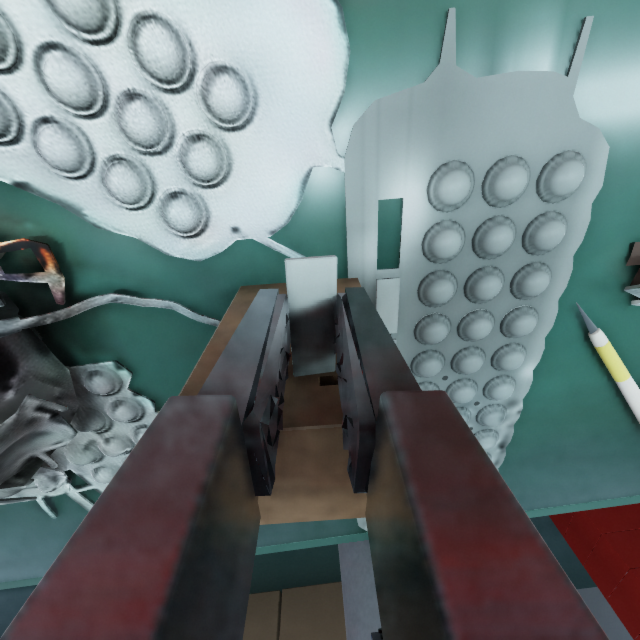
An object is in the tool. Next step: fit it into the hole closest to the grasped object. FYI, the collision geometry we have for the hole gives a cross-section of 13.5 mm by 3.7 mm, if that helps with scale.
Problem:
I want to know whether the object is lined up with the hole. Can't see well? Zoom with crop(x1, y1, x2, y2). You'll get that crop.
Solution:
crop(200, 210, 380, 390)
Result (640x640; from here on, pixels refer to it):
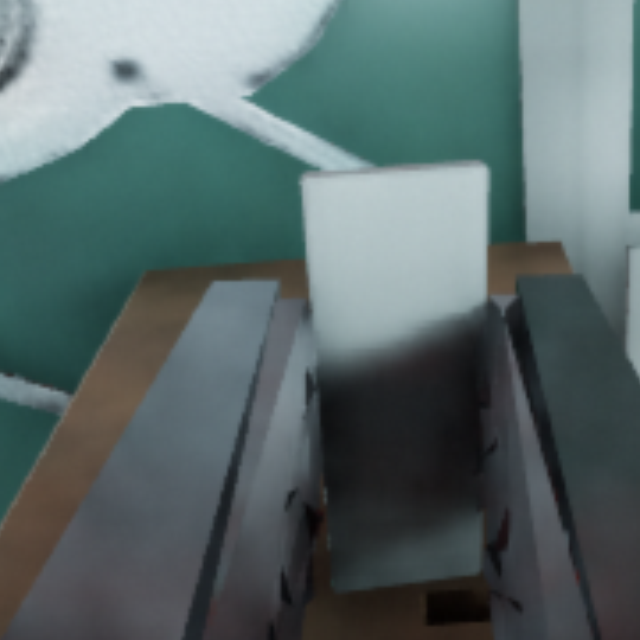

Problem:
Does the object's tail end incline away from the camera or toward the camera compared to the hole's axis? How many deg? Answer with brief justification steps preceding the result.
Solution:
If it were straight, the object would be seen about 51° from end-on
It's seen about 50° from end-on
Its tail end leans 51 - 50 = 1° toward the camera, so its leading end points away from the camera
Answer: 1° toward

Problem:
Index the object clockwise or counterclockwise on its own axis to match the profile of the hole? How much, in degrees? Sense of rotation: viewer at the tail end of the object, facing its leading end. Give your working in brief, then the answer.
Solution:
Across its leading end, its midline runs from (332, 588) to (479, 568)
Matched to the hole, that would run from (332, 581) to (481, 576)
So it's rolled about 9° counterclockwise
Answer: 9° clockwise

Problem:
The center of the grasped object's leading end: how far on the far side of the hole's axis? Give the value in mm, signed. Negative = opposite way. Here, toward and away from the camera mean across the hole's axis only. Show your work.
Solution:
Leading end at (406, 578), hole at (512, 602)
Gap along the axis ≈ 0.3 mm
Pushed straight in, it lands at (407, 581)
Its miss has a component of 27.1 px away from the camera
Scale that way ≈ 8.71 px/mm
Offset = 27.1 / 8.71 = 3.1 mm
Answer: 3.1

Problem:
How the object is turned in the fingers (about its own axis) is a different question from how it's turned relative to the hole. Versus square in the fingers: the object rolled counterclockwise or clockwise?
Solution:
Counterclockwise

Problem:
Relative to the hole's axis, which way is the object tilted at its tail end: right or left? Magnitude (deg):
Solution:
3° right
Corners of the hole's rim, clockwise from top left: (420, 592), (599, 579), (608, 612), (421, 626)
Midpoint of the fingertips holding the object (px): (400, 388)
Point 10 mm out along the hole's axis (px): (508, 489)
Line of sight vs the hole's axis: 50°
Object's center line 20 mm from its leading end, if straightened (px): (383, 342)
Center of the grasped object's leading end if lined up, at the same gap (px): (512, 599)
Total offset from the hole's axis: 8.3 mm
